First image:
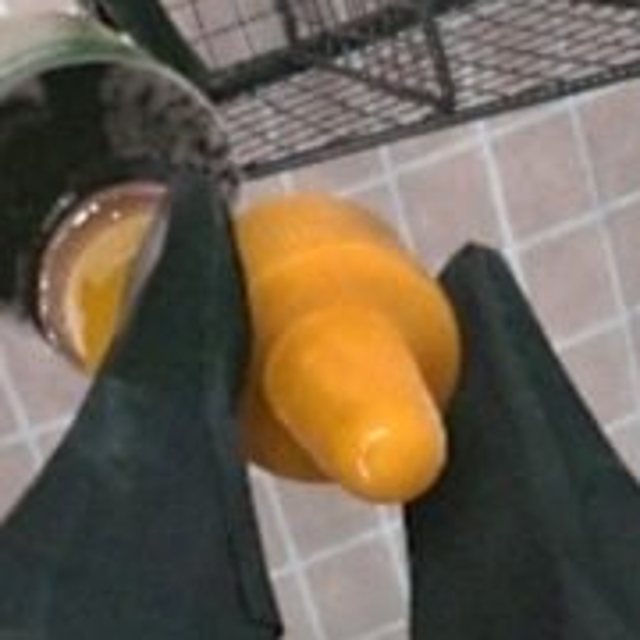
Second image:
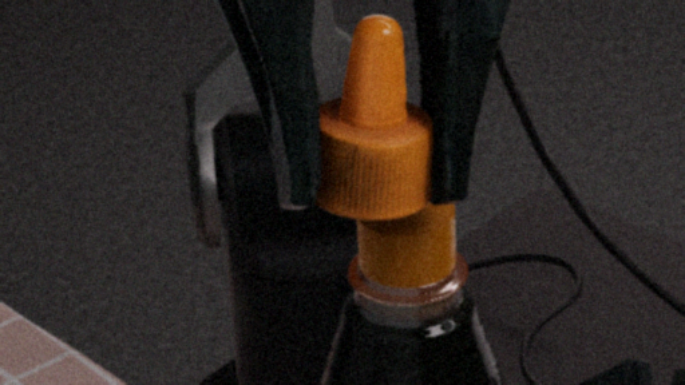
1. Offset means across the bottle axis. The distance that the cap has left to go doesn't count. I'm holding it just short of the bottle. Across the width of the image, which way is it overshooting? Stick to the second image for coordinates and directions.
To the left.

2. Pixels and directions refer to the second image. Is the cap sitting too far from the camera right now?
No

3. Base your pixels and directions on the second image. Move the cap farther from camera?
Yes

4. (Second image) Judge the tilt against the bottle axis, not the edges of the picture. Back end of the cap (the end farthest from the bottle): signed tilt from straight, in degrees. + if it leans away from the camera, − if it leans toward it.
4°

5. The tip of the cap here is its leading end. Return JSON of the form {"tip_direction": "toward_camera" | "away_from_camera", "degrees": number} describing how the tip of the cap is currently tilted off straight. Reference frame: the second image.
{"tip_direction": "toward_camera", "degrees": 4}

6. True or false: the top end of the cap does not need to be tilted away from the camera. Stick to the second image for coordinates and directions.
True

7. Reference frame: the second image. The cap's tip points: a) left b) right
a
